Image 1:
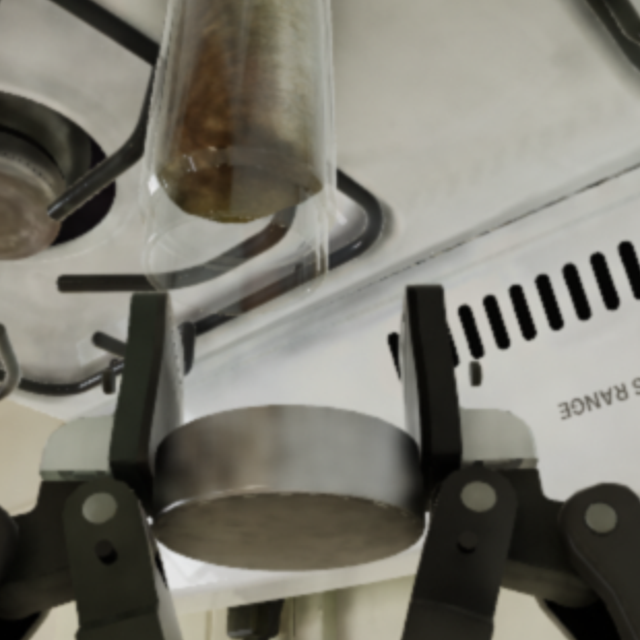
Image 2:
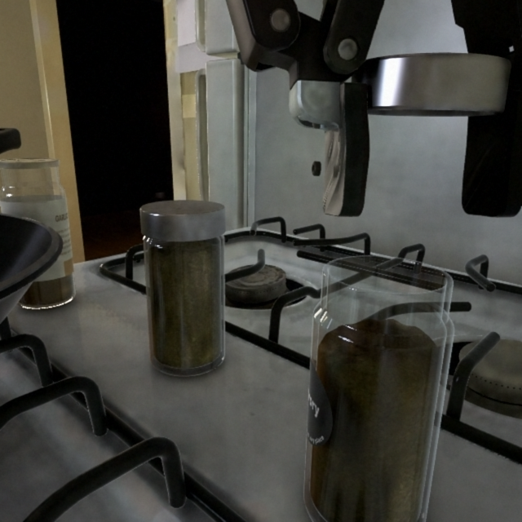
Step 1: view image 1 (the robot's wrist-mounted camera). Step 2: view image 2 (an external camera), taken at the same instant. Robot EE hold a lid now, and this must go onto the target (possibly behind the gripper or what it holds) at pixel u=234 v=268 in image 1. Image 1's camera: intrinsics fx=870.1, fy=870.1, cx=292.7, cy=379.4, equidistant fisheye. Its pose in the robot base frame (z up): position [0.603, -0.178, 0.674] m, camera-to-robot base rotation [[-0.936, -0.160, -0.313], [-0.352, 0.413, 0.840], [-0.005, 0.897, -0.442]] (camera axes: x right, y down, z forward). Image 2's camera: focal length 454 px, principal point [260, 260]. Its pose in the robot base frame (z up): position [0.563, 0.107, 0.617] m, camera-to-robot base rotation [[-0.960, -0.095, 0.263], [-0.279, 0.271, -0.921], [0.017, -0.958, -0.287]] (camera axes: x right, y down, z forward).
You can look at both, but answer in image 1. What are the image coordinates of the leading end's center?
[288, 459]

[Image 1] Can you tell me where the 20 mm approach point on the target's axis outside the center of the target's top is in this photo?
[230, 353]

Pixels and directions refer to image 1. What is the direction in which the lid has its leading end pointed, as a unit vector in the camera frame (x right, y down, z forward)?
[0.00, -0.89, 0.46]

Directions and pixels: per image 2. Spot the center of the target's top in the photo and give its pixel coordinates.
[385, 272]

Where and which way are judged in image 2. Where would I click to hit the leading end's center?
[422, 113]

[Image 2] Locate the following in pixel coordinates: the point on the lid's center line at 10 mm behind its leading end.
[426, 78]

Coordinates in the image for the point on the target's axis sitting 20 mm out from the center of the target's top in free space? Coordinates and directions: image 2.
[392, 208]

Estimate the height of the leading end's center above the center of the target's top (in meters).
0.047

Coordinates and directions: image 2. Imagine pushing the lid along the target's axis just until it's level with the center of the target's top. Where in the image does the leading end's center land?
[406, 260]

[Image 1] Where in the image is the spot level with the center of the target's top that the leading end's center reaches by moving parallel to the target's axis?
[290, 231]

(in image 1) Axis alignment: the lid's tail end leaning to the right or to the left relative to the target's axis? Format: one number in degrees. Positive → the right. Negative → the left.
+1

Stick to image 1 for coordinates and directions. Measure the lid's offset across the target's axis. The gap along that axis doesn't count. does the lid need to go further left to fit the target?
yes

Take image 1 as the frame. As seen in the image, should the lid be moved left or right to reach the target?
Left

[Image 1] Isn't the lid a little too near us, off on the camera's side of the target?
Yes

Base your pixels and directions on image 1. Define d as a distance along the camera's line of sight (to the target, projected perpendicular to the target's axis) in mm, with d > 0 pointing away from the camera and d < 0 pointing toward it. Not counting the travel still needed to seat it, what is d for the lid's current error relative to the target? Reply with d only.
-14
